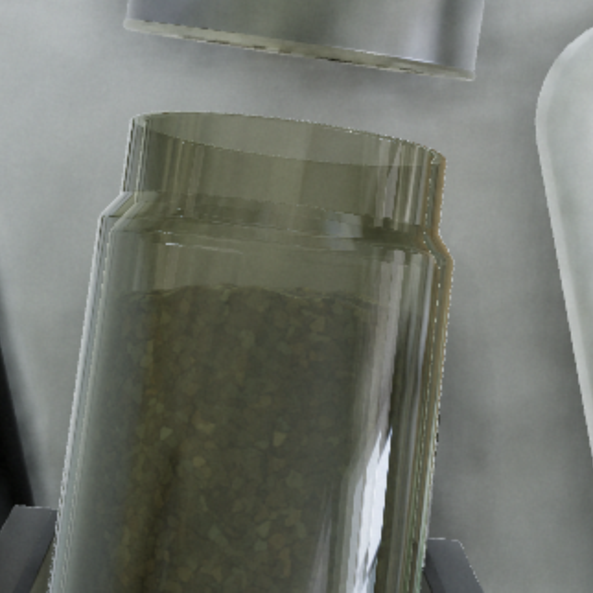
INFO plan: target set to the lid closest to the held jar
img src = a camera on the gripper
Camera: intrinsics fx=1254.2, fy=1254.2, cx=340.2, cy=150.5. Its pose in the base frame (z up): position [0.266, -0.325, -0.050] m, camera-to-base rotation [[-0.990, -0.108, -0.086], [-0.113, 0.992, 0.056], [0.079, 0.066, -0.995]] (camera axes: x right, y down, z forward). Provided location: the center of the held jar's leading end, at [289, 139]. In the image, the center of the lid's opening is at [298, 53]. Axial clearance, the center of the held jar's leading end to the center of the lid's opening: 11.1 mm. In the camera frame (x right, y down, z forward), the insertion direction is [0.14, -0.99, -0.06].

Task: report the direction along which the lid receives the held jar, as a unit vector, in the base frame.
[-0.03, -1.00, 0.01]
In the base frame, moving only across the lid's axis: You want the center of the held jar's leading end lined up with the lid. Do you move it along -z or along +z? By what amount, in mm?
Hard to tell from this view: probably between 22 mm -z and 0 mm. I'd look again from closer, or from another side.
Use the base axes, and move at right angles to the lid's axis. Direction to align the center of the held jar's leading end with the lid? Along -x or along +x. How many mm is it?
0 mm
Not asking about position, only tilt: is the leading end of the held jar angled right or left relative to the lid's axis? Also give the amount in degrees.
1 deg left
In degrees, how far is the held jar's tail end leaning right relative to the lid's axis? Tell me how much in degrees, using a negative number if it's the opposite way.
1
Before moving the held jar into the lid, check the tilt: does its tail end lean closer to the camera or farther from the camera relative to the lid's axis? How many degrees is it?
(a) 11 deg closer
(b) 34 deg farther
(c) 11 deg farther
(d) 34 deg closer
a
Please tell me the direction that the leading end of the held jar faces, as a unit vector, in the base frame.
[-0.02, -0.98, -0.18]
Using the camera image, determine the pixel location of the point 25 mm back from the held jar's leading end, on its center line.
[265, 336]
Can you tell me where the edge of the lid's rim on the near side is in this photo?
[298, 51]
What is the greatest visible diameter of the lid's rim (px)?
319
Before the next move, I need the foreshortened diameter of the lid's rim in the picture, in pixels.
7
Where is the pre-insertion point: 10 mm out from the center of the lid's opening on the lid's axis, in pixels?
[287, 129]
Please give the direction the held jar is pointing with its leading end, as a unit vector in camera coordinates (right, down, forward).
[0.11, -0.99, 0.12]
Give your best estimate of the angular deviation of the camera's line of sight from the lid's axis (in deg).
89
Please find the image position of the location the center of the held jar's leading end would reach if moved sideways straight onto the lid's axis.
[286, 138]
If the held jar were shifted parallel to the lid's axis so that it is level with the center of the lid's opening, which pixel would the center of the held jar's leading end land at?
[301, 53]
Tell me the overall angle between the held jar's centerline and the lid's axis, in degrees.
11
